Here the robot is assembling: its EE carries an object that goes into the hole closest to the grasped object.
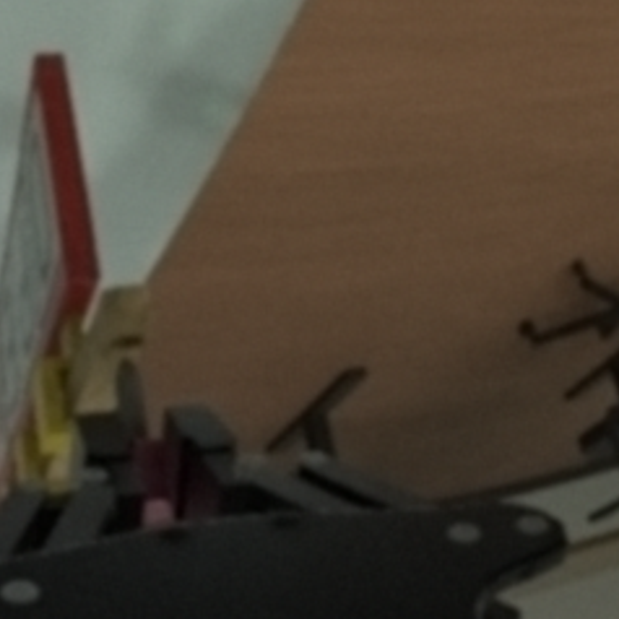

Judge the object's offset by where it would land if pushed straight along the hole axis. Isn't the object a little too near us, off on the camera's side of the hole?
No

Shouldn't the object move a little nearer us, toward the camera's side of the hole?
Yes
